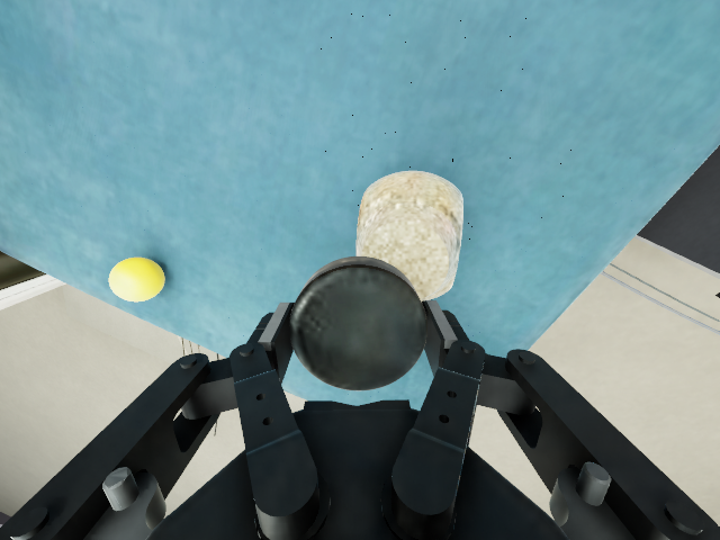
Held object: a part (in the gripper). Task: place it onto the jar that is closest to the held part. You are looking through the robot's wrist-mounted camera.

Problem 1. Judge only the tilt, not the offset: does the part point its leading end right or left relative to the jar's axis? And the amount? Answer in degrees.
10 degrees left

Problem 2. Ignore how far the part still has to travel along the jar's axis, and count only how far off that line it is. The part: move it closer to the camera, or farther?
Closer

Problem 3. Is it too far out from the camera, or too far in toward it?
Too far out from the camera, 19.1 mm.

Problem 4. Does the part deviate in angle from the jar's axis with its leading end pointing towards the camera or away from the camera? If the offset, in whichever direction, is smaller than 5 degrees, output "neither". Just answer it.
away

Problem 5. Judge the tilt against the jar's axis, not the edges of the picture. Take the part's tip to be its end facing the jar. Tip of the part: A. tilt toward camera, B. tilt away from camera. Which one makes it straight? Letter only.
A

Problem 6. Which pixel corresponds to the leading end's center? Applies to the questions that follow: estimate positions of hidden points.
[358, 316]

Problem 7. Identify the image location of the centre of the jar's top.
[403, 263]

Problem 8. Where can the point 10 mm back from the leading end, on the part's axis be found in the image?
[358, 324]

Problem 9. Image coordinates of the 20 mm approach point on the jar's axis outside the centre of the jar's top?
[400, 277]

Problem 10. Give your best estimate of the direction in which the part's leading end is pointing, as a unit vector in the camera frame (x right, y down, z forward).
[0.00, -0.28, 0.96]

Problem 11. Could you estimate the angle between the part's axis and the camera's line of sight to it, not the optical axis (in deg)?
25

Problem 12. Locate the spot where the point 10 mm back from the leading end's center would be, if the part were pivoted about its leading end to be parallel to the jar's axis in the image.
[354, 327]

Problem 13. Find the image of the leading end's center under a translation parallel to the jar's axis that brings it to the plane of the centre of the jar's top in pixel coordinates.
[372, 281]

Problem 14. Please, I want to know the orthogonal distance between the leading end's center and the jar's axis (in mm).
24.7
